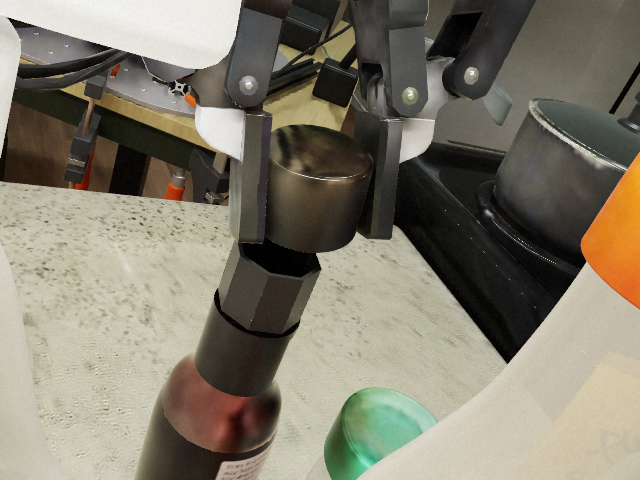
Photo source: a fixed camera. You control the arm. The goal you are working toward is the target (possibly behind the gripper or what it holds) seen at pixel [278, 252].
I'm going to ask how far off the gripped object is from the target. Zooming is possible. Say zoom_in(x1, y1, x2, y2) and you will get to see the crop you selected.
zoom_in(200, 110, 420, 330)
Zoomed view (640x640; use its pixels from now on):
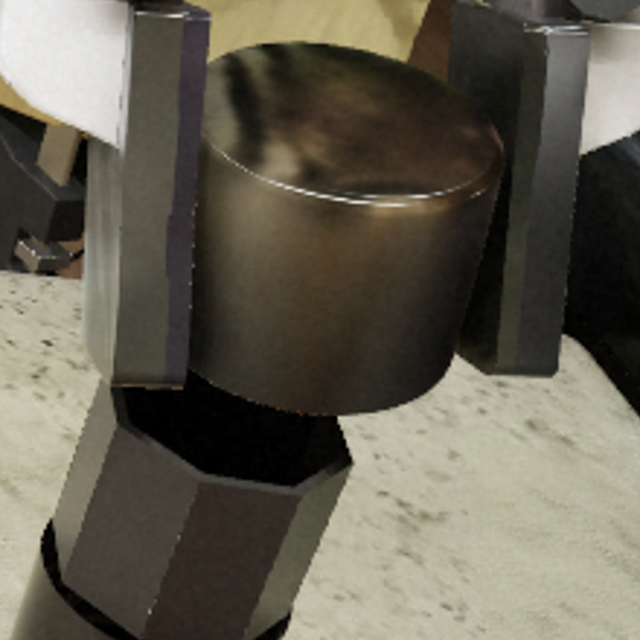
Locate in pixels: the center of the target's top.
x=229, y=413
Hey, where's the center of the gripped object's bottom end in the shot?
x=302, y=320
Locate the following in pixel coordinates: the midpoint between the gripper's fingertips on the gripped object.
x=309, y=364
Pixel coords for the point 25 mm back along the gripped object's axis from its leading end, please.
x=346, y=118
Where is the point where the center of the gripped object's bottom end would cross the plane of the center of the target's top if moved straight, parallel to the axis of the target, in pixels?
x=270, y=401
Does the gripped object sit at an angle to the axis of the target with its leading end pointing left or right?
Right
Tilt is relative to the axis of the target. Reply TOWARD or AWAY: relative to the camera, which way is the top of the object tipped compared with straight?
TOWARD
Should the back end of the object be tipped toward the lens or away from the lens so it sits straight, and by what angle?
Away from the lens, 6.4°
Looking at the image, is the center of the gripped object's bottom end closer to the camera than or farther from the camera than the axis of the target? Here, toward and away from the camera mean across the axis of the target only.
Farther
